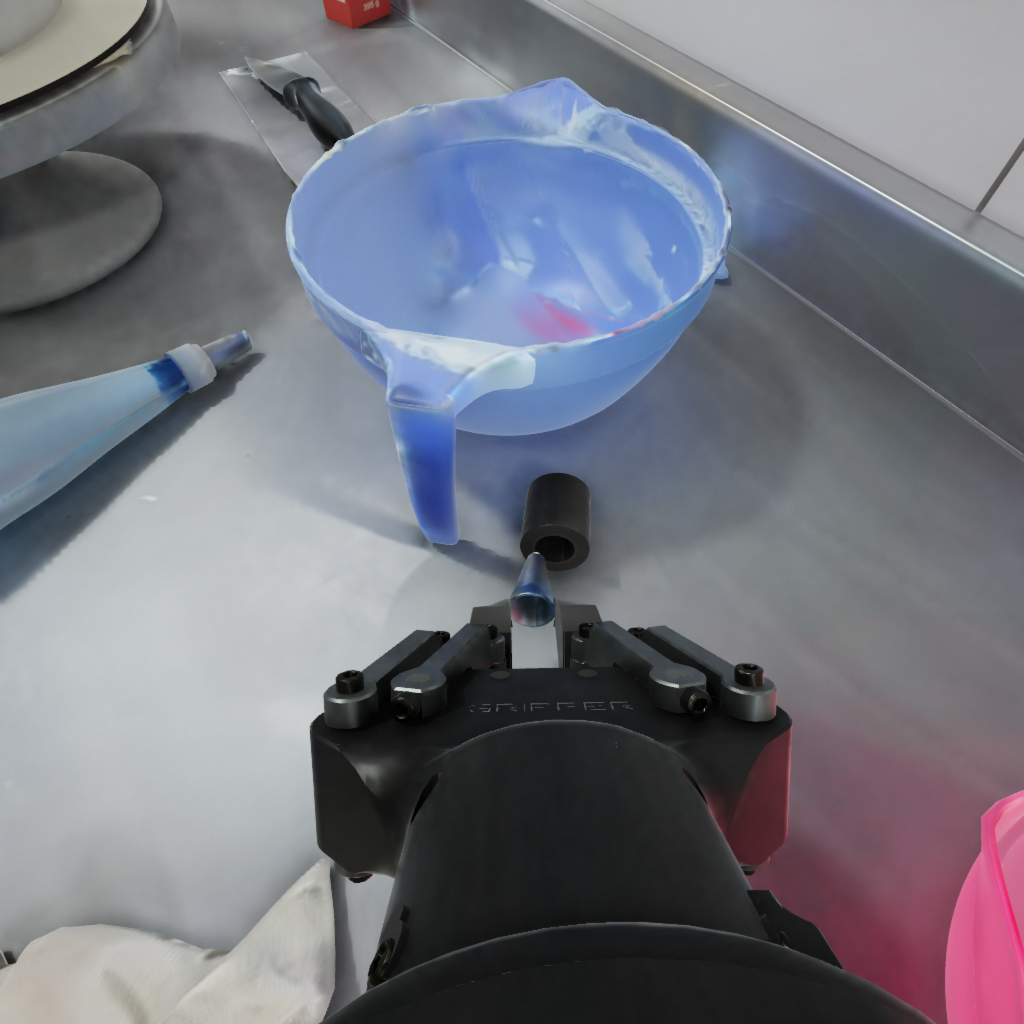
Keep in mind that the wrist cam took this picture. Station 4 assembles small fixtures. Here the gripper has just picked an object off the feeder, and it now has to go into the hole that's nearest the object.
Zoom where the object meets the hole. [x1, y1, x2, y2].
[460, 460, 640, 640]
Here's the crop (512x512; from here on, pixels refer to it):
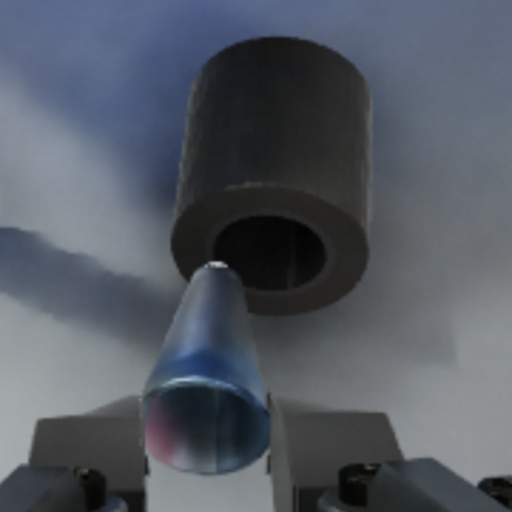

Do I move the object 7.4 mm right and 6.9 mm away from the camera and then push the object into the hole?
No. Tilt the object's back end 8° away from the camera, pivoting on its leading end. Then make that move, and guide it straight in.

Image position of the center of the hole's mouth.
[269, 253]

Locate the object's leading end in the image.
[217, 272]

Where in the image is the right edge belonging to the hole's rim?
[326, 259]

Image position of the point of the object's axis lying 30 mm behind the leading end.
[202, 425]

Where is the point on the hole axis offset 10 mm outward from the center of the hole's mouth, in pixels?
[265, 304]

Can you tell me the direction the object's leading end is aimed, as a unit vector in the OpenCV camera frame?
[0.10, -0.61, 0.79]

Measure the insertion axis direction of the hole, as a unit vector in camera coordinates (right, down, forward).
[0.11, -0.71, 0.70]

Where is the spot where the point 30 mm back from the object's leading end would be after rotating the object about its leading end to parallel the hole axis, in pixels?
[199, 444]

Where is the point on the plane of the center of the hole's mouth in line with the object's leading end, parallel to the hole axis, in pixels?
[222, 218]

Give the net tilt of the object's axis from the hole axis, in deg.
8°
